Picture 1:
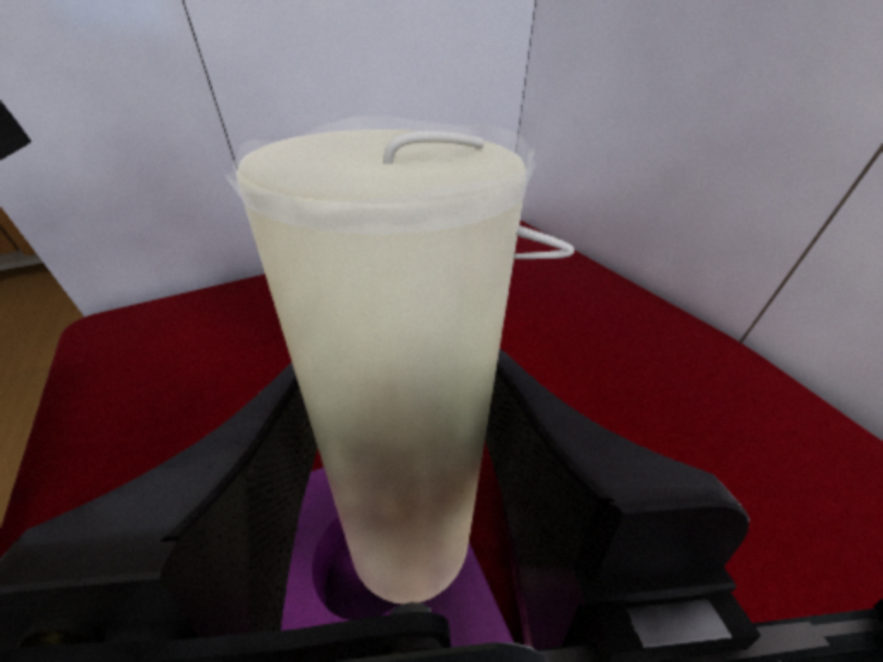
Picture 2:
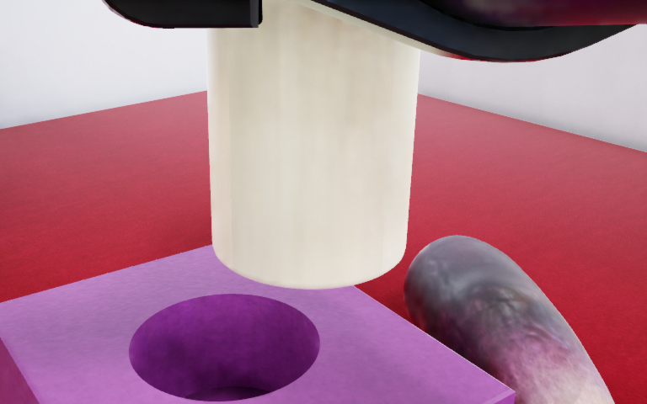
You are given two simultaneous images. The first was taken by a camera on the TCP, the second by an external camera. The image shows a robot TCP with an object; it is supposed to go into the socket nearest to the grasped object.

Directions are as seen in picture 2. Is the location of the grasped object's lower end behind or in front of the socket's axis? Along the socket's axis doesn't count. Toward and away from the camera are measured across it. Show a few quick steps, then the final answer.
Picture 2: lower end at [309, 247], socket at [225, 341]
Picture 1: lower end at [410, 537], socket at [366, 555]
Let g be the gap along the axis, d the offset away from picture 2's camera, and s the offset to the right in picture 2
s ≈ 21.8 mm
In picture 2 it looks 22.6 mm out along the axis: 0.83 g + 0.55 d - 0.04 s = 22.6
In picture 1 it looks 18.8 mm across the axis (right is positive): 0.56 d + 0.83 s = 18.8
Solving: g = 27.4 mm, d = 1.3 mm
Final answer: behind
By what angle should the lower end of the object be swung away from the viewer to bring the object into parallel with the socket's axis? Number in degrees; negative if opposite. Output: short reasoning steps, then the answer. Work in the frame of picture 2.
Lower end at [309, 247]
50 mm back along its center line: [313, 50]
If it were straight, that would be at [313, 51]
The difference has a component of 1.1 px away from the viewer
At about 0.91 px/mm, that's 1.1 / 0.91 = 1.2 mm
Its top leans asin(1.2 / 50) = 1° that way, so its lower end points toward the viewer
Final answer: 1
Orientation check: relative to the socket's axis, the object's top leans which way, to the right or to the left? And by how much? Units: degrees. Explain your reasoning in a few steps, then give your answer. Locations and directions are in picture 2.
Lower end at [309, 247]
50 mm back along its center line: [313, 50]
If it were straight, that would be at [313, 51]
The difference has a component of 0.2 px to the right
At about 4.33 px/mm, that's 0.2 / 4.33 = 0.0 mm
Its top leans asin(0.0 / 50) = 0° that way
Final answer: 0°
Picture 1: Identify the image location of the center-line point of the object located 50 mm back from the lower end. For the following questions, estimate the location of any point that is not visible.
[406, 472]
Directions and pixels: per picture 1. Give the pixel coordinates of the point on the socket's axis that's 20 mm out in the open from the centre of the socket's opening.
[361, 538]
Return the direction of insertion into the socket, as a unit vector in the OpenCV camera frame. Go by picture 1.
[-0.02, 0.77, 0.64]
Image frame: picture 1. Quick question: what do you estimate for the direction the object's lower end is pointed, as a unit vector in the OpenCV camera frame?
[-0.03, 0.79, 0.62]
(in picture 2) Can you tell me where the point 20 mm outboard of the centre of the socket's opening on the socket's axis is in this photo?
[224, 275]
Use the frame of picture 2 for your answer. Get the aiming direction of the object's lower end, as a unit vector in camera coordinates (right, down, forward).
[-0.03, 0.93, 0.37]
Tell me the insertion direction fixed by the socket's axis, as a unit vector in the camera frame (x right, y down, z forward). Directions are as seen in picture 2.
[-0.03, 0.92, 0.39]
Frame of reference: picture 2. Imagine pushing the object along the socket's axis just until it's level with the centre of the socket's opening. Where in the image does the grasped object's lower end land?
[307, 336]
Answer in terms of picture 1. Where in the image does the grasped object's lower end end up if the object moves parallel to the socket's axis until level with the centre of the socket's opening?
[412, 561]
